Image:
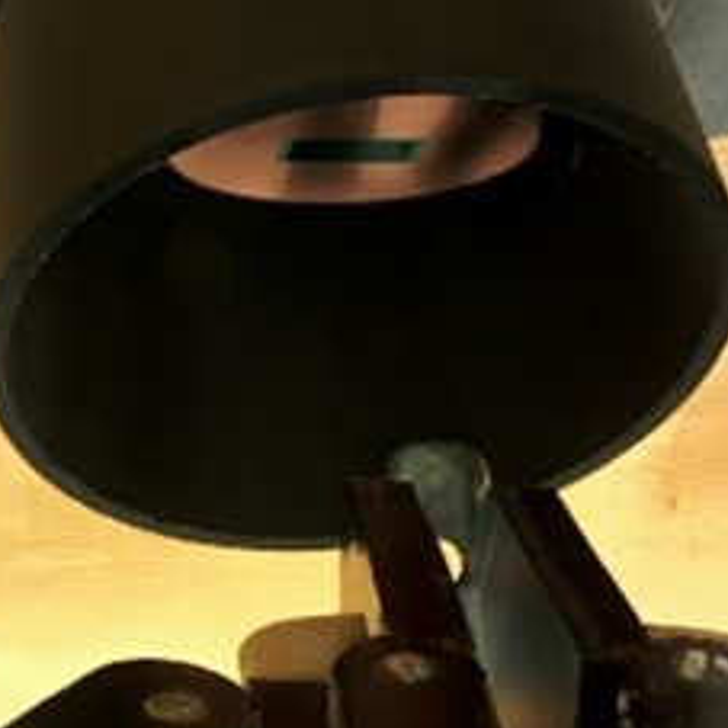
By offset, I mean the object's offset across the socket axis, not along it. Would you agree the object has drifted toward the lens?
Yes
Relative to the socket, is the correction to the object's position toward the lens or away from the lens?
Away from the lens
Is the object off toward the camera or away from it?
toward
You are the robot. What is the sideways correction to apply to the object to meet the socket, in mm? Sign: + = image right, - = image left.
-8.3 mm
